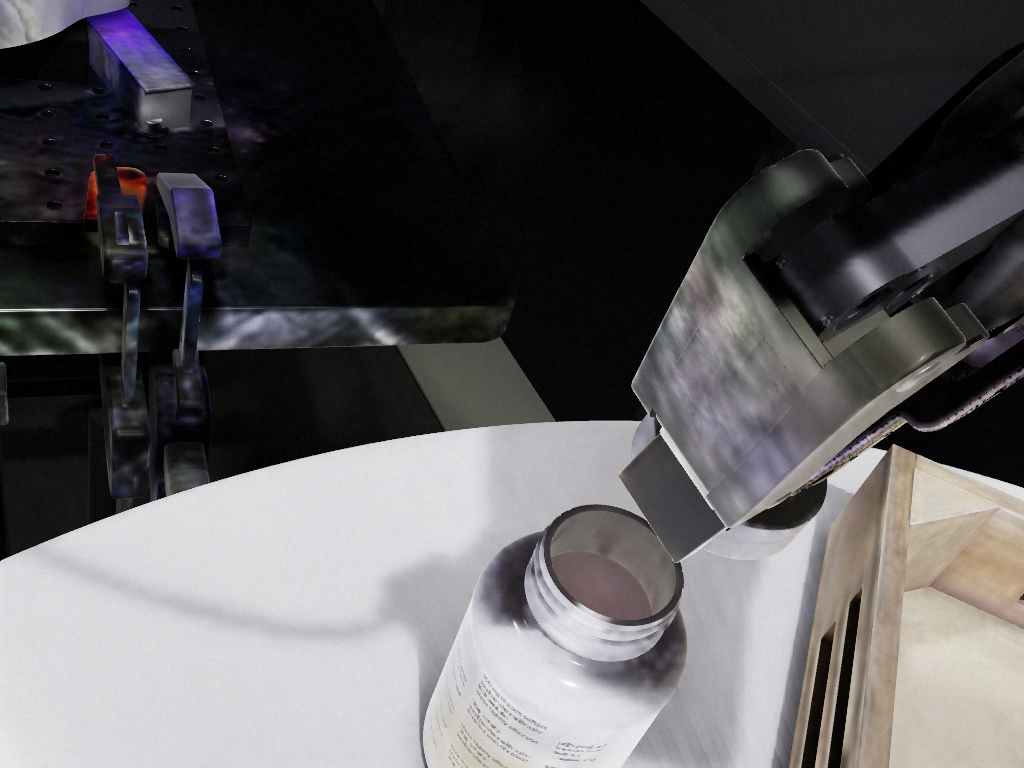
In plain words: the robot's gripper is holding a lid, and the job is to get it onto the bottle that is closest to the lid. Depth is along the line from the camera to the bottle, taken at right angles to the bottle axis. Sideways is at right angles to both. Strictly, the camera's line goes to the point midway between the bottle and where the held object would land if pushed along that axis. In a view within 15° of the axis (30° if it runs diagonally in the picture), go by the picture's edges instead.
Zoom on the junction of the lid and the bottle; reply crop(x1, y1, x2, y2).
crop(410, 318, 860, 768)
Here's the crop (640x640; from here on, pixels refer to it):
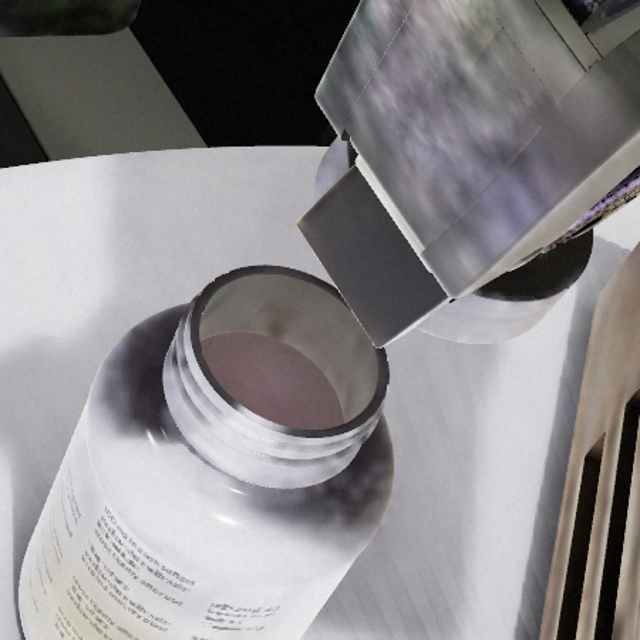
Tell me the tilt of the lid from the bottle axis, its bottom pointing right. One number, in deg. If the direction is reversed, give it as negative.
-6
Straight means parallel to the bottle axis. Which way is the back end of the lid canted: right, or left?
It's canted right.
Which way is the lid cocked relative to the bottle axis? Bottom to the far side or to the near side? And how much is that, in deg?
3 degrees to the far side
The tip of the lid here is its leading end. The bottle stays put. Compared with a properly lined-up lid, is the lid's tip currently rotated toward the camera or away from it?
The tip is rotated 3° away from the camera.
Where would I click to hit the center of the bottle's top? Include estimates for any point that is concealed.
(290, 347)
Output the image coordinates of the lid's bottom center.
(437, 227)
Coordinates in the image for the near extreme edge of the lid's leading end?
(389, 314)
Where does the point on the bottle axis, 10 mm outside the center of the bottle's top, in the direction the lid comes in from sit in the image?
(309, 311)
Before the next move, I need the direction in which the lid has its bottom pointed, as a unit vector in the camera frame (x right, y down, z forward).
[-0.32, 0.62, 0.72]
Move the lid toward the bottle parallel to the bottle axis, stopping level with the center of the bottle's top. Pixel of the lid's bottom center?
(353, 366)
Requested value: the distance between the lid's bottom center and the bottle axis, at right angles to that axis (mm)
11.0
